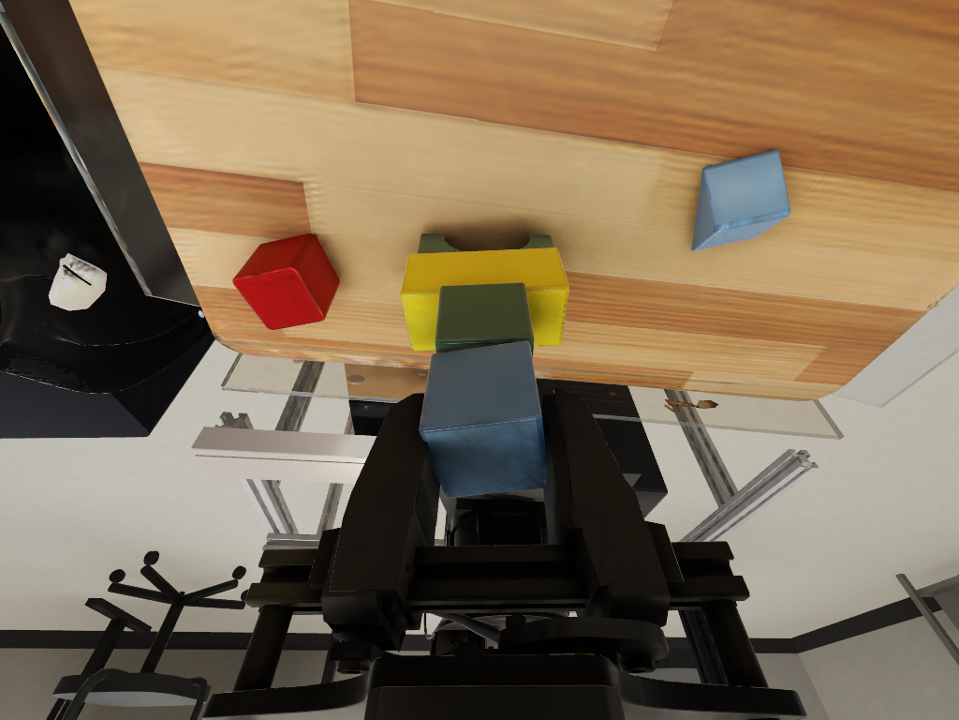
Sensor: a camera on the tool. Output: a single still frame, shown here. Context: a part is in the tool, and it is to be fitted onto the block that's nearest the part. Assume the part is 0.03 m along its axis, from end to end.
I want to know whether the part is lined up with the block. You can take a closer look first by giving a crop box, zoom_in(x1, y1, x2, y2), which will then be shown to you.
zoom_in(410, 300, 630, 520)
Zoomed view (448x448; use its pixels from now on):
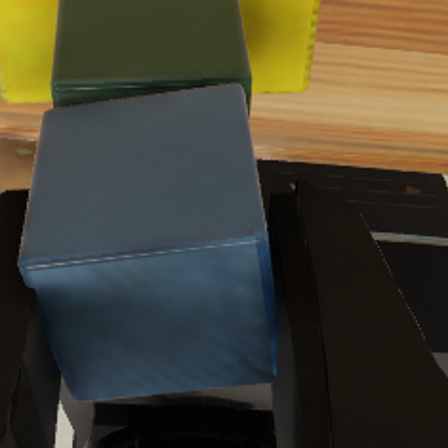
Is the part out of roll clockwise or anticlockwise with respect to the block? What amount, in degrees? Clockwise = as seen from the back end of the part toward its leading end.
anticlockwise, 8 deg
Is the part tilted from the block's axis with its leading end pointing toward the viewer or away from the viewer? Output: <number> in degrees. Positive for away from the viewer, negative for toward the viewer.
6
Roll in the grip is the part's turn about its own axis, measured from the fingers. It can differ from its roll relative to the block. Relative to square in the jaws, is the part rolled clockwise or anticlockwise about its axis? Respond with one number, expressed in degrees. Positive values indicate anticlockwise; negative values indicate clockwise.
7
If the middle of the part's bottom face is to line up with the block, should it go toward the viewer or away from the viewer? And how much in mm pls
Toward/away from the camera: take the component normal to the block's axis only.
toward, 0.4 mm
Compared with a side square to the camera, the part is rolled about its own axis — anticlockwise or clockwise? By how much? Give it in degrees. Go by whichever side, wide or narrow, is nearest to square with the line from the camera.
anticlockwise, 9 deg
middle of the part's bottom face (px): (156, 168)
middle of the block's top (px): (154, 153)
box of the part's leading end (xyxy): [39, 78, 260, 243]
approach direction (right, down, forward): [-0.02, -0.70, 0.72]
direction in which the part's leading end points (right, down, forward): [0.01, -0.62, 0.78]
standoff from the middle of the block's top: 2.6 mm
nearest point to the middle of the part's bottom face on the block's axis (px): (154, 166)
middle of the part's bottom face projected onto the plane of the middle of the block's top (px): (156, 155)
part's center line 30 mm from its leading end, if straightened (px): (164, 344)
